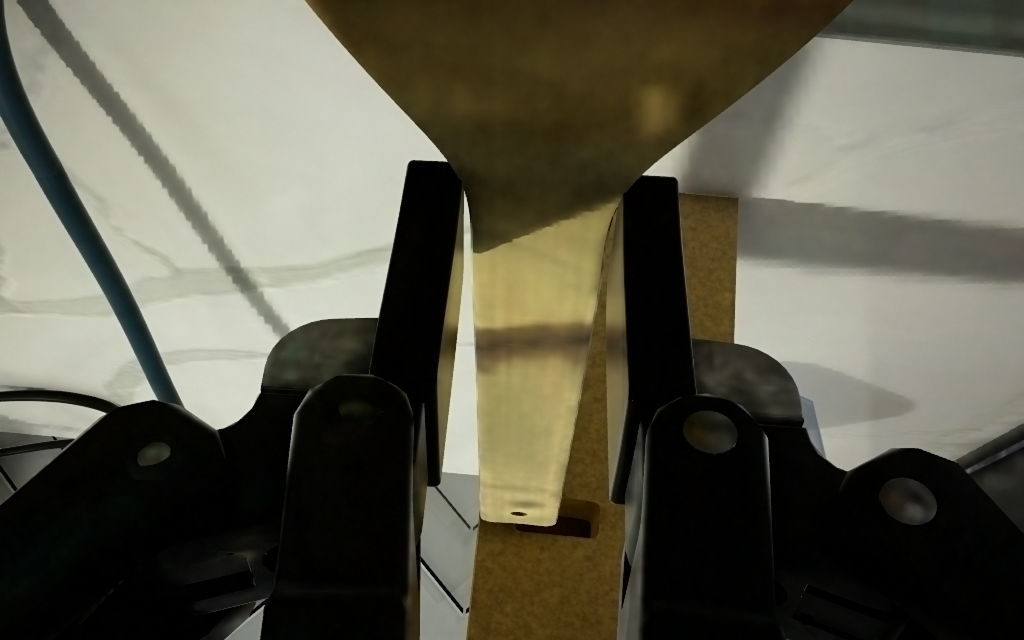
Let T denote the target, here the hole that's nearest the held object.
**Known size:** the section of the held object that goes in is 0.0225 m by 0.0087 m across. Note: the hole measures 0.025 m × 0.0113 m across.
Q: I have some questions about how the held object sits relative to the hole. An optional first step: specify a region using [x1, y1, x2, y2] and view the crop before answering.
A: [330, 330, 620, 620]
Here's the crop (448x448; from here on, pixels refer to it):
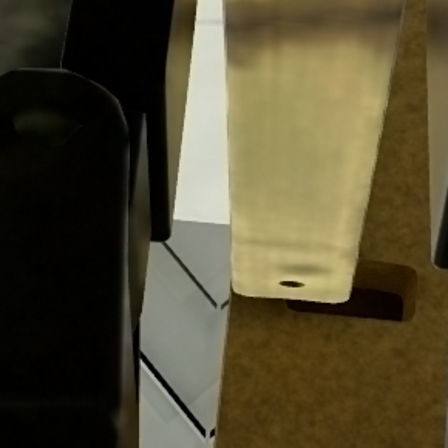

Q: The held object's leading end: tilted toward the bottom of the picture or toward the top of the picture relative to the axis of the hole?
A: down

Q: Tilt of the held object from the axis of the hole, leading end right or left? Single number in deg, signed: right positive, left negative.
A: -0.4

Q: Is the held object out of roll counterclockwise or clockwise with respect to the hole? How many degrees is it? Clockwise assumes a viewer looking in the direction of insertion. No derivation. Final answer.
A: 0.9° counterclockwise

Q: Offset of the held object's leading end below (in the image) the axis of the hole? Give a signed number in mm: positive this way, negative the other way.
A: -0.9

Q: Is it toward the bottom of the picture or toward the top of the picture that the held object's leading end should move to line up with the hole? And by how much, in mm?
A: 0.9 mm down
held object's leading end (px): [291, 280]
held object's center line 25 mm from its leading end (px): [294, 247]
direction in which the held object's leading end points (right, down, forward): [-0.01, 0.40, 0.92]
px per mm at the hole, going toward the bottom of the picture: 5.2
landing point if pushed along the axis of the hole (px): [291, 282]
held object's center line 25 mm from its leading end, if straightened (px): [293, 258]
